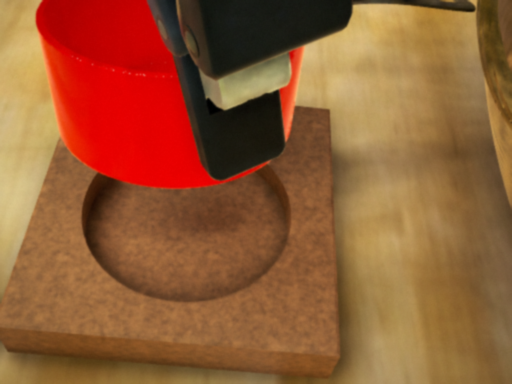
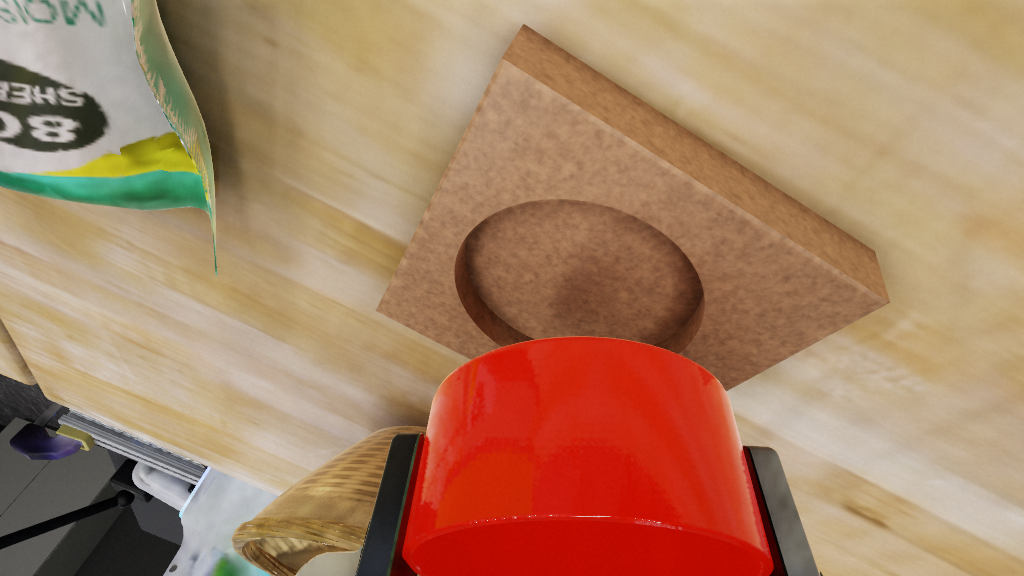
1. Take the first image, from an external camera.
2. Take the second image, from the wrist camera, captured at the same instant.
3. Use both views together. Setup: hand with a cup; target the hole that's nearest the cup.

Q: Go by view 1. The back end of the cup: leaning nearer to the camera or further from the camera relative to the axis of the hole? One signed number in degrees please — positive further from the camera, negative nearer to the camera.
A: 12
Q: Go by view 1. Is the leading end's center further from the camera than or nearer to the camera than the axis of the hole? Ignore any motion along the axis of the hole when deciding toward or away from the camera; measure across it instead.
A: further
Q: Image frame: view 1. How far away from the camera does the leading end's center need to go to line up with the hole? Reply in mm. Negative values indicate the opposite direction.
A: -7
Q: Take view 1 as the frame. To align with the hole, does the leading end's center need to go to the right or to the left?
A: right
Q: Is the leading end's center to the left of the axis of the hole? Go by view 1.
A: yes
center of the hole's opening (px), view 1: (188, 208)
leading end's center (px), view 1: (177, 119)
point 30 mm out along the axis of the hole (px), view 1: (189, 152)
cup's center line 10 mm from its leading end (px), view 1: (176, 91)
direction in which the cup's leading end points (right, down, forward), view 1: [-0.08, 0.76, 0.64]
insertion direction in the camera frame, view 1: [-0.10, 0.61, 0.79]
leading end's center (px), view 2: (576, 414)
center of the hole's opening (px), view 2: (572, 301)
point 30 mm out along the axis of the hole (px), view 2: (551, 385)
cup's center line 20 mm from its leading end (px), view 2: (579, 497)
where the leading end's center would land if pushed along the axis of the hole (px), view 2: (599, 303)
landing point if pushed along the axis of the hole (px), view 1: (178, 193)
